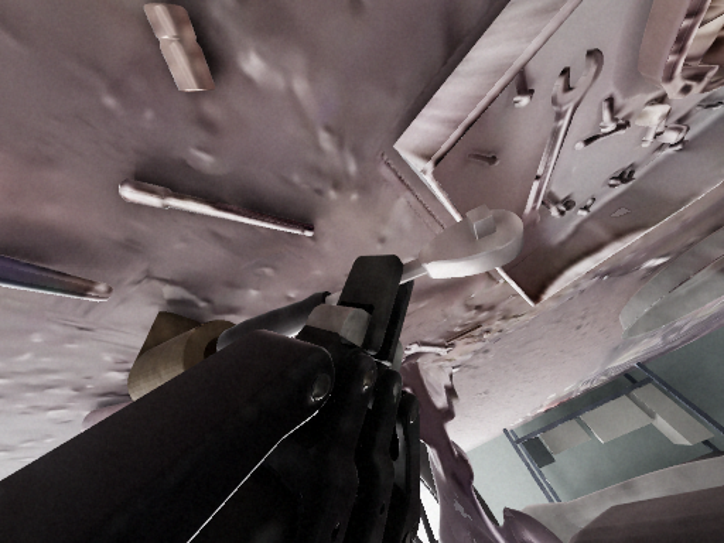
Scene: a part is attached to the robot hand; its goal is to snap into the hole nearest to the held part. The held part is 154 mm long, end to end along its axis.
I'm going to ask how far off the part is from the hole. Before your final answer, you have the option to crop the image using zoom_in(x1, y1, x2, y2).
zoom_in(110, 190, 350, 430)
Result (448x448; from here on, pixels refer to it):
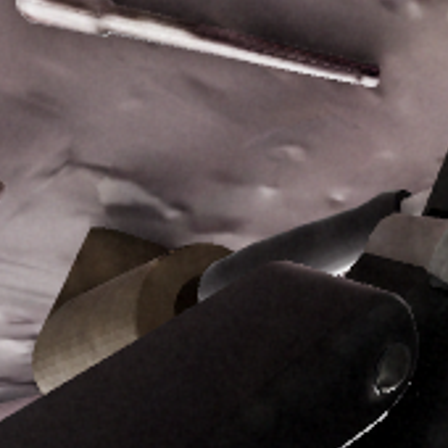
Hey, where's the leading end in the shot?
[212, 293]
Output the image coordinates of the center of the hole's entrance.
[208, 306]
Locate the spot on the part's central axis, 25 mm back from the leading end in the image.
[269, 270]
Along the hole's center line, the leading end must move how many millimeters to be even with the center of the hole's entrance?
15.4 mm
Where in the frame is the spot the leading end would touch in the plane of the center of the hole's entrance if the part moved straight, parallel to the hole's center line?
[181, 306]
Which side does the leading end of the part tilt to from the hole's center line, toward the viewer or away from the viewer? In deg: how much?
0°
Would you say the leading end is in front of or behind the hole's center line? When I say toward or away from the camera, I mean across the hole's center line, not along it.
In front
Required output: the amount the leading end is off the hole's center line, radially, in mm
8.8
